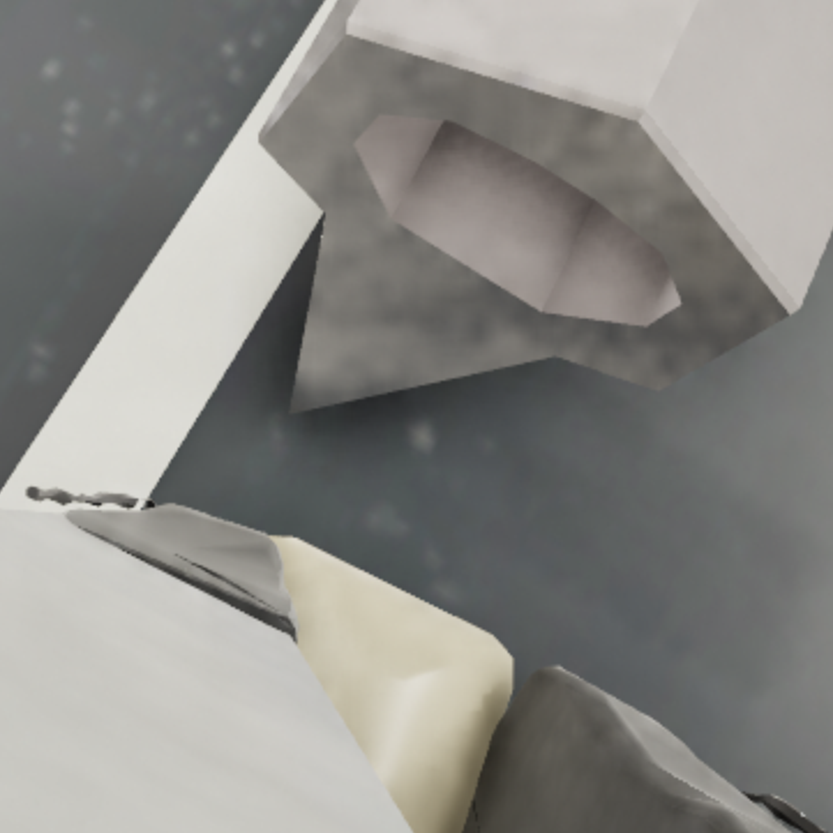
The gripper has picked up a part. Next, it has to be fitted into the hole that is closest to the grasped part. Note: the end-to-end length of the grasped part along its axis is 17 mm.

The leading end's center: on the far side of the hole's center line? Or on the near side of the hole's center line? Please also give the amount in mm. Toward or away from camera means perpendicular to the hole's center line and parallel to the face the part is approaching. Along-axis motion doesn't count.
1 mm to the far side
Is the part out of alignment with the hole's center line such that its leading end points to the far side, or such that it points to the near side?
Far side
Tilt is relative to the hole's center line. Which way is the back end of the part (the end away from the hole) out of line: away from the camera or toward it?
Toward it
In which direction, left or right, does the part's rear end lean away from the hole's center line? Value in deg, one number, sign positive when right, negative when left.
5
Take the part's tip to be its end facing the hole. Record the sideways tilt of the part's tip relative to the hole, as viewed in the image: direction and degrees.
Left, 5°
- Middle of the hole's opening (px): (513, 225)
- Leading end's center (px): (383, 594)
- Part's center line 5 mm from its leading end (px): (349, 683)
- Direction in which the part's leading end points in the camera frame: [0.32, -0.80, 0.51]
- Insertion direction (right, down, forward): [0.40, -0.78, 0.48]
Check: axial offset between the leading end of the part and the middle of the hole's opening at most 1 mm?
No
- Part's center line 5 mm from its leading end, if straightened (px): (341, 681)
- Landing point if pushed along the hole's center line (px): (551, 252)
